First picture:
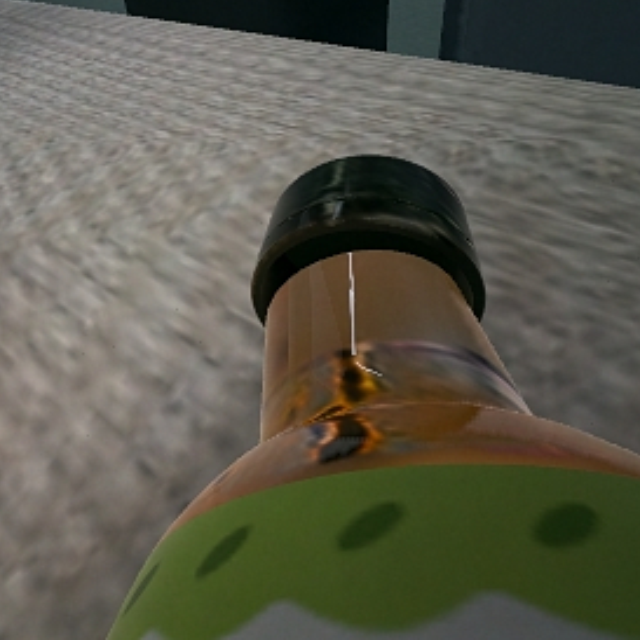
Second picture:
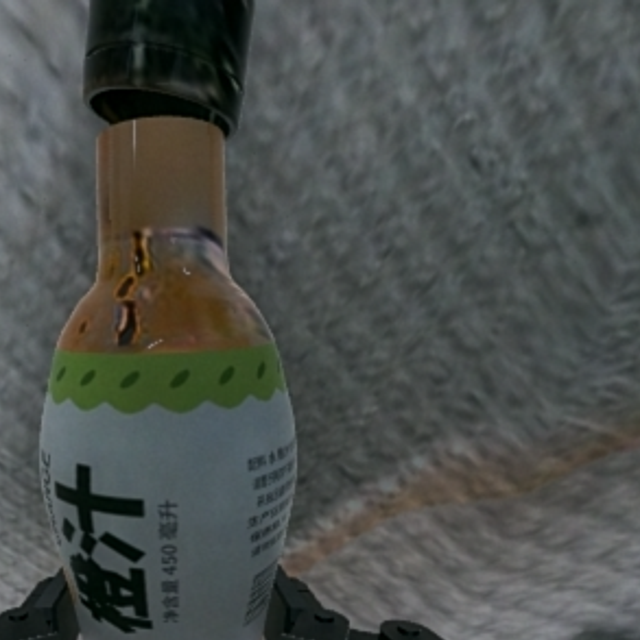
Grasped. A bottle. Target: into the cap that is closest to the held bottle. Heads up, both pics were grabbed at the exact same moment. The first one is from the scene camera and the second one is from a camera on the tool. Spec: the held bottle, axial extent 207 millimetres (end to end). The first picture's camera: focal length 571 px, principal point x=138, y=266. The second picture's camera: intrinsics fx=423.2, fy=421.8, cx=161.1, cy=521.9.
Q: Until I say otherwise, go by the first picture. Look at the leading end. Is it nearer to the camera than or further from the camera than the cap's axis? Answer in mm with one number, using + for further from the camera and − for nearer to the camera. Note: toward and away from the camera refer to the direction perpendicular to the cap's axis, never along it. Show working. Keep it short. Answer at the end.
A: The first picture: leading end at x=360, y=322, cap at x=359, y=306
The second picture: leading end at x=159, y=141, cap at x=161, y=119
Let g be the gap along the axis, d the offset away from the first picture's camera, and s the offset to the right in the first picture
s ≈ 0.2 mm
In the first picture it looks 2.2 mm out along the axis: 0.72 g + 0.7 d = 2.2
In the second picture it looks 3.2 mm out along the axis: 0.97 g + 0.24 d - 0.01 s = 3.2
Solving: g = 3.4 mm, d = -0.3 mm
Answer: -0.3

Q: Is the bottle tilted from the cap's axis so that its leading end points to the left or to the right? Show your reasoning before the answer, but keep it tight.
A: Leading end at x=360, y=322
30 mm back along its center line: x=409, y=534
If it were straight, that would be at x=353, y=532
The difference has a component of 56.5 px to the right
At about 10.73 px/mm, that's 56.5 / 10.73 = 5.3 mm
Its tail end leans asin(5.3 / 30) = 10° that way, so its leading end points to the left
Answer: Left

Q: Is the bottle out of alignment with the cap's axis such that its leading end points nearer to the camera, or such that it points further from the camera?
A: Further

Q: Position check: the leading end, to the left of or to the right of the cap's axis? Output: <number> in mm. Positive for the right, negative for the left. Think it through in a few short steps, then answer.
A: Leading end at x=360, y=322, cap at x=359, y=306
Gap along the axis ≈ 3.3 mm
Pushed straight in, it lands at x=361, y=305
Its miss has a component of 1.3 px to the right
Scale that way ≈ 7.41 px/mm
Offset = 1.3 / 7.41 = 0.2 mm
Answer: 0.2
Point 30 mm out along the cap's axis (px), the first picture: x=353, y=503
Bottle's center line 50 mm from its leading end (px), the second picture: x=166, y=391
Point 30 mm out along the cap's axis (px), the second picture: x=143, y=287
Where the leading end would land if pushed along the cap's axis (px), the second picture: x=161, y=119

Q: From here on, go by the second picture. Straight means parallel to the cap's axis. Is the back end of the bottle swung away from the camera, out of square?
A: No

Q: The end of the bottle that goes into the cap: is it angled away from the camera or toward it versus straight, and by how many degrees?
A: Away from the camera, 2°
